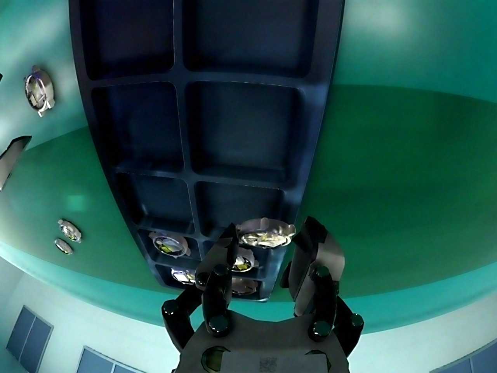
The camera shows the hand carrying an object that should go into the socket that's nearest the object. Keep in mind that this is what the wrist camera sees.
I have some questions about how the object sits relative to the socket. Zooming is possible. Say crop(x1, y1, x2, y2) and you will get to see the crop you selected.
crop(180, 80, 470, 370)
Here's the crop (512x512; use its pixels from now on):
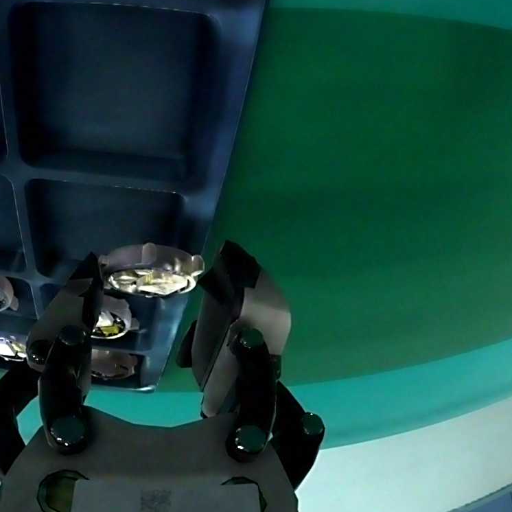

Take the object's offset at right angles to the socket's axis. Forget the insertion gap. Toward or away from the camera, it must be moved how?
Away from the camera

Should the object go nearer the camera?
No

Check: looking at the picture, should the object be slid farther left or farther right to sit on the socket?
Farther left

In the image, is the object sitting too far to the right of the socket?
Yes

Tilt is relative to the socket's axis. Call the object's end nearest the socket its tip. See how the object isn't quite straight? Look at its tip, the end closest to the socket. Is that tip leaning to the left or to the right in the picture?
Left

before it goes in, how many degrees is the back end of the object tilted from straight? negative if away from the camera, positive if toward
-18°

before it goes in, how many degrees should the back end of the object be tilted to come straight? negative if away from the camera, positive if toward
+18°

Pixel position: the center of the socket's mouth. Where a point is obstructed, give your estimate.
(103,241)

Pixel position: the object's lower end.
(151,260)

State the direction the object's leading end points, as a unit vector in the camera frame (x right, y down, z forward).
[0.09, -0.85, 0.53]

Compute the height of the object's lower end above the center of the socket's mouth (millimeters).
9.8

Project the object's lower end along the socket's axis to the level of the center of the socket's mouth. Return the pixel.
(152,242)

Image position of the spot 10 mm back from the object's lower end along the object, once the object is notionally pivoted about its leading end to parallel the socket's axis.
(150,280)
